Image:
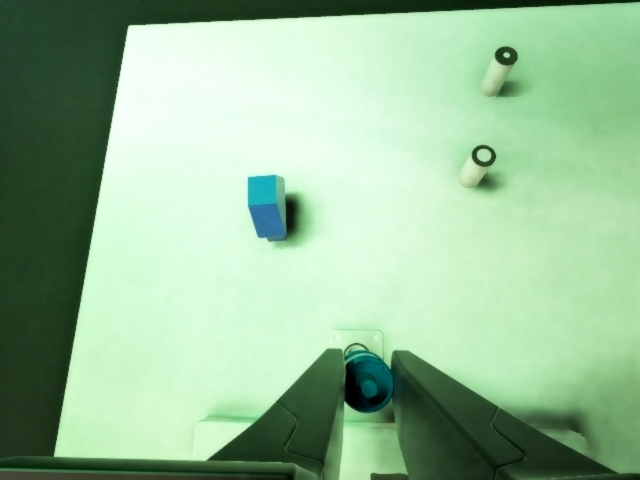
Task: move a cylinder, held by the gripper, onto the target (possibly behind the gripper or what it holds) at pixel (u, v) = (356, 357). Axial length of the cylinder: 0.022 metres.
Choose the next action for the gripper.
Tilt the cylinder's back end 3.8 degrees to the left and 3.7 degrees toward the top of the picture, pivoting on its leading end. Move the cylinder 1.2 mm to the left and 5.0 mm toward the top of the picture. Then guide it straight on.
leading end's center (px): [361, 376]
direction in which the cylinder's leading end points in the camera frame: [0.01, 0.20, 0.98]
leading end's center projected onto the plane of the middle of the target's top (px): [361, 375]
